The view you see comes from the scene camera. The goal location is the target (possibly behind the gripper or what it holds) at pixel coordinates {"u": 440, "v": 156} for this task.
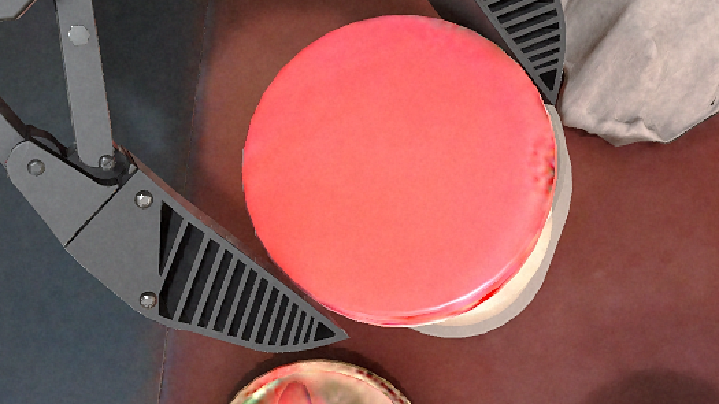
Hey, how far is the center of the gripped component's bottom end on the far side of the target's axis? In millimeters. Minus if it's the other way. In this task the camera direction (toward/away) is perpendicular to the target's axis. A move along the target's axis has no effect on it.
-8.4
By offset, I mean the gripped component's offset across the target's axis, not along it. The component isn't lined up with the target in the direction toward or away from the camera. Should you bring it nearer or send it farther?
Farther
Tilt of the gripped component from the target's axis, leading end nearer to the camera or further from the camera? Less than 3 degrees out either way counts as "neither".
neither
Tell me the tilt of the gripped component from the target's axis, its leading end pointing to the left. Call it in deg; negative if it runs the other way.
0
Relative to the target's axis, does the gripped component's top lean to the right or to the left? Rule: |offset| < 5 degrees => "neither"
neither
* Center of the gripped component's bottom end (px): [400, 178]
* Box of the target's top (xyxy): [318, 40, 567, 279]
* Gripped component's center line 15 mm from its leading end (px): [395, 161]
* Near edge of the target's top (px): [467, 276]
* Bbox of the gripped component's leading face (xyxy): [256, 39, 551, 326]
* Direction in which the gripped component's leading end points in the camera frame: [0.13, 0.19, 0.97]
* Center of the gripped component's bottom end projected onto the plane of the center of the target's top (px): [405, 196]
